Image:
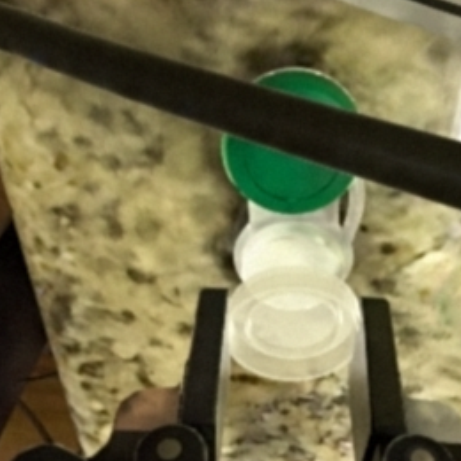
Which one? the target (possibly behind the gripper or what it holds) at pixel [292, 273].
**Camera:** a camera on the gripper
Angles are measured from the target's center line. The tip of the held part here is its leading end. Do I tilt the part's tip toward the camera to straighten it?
No.
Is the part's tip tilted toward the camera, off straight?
Yes.
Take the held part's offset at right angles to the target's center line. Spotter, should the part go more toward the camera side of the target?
No
